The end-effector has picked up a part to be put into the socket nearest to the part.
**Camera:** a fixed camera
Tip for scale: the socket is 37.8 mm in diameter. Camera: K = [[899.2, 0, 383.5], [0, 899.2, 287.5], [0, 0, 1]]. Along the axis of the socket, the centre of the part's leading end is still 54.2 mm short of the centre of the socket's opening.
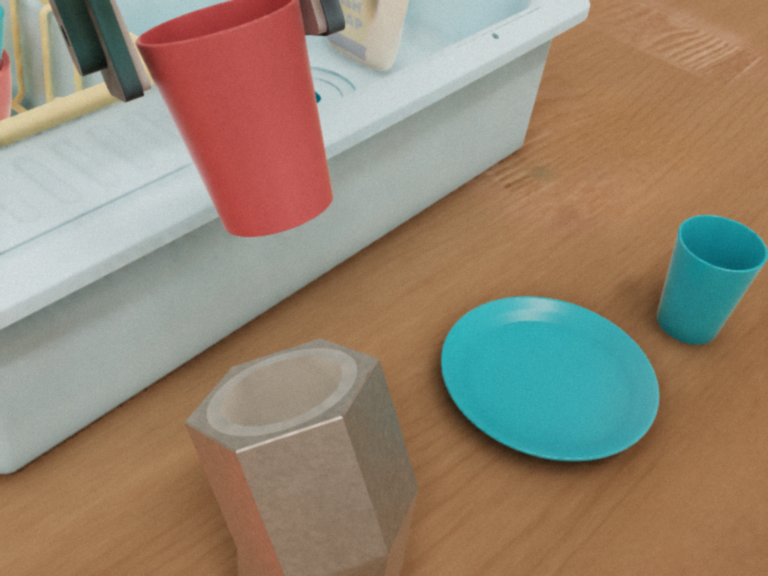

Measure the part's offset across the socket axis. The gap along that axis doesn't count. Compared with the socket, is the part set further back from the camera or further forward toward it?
Further forward
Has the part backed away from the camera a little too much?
No
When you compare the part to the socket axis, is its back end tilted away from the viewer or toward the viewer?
toward
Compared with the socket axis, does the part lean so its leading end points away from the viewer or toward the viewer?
away
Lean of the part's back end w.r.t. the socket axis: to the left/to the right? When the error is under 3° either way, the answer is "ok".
ok
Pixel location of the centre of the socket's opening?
(282, 389)
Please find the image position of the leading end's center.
(278, 210)
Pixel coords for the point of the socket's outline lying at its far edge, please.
(274, 362)
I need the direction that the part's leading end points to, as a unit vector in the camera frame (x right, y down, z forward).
[0.23, 0.85, 0.47]
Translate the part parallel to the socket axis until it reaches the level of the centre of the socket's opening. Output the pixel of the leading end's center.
(334, 376)
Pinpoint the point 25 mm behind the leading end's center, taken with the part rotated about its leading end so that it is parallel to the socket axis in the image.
(249, 123)
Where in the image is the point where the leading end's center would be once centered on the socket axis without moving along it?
(222, 224)
